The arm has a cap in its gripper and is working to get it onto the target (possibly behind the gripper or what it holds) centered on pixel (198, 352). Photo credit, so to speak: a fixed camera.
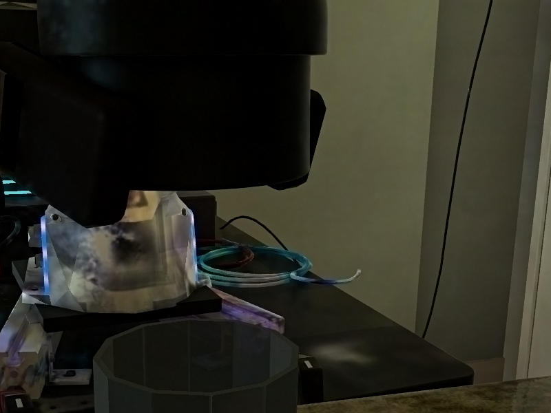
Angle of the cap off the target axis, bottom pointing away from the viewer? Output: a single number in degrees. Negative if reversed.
-3
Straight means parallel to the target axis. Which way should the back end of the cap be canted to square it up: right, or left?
It should be canted right.
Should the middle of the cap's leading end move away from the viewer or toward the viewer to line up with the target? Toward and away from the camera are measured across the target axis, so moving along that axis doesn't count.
Toward
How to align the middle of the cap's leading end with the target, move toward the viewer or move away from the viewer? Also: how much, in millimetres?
Toward, 5 mm
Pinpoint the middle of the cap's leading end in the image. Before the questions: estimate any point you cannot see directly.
(189, 173)
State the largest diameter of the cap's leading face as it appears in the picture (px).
243 px
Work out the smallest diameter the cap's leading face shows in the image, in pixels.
31 px
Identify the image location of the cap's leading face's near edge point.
(189, 191)
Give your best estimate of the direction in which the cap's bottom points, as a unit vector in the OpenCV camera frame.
[0.00, 0.97, 0.23]
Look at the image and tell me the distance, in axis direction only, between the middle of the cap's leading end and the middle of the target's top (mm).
35 mm
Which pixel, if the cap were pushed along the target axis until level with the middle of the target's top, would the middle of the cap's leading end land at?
(190, 342)
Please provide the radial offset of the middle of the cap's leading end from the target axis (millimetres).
6 mm
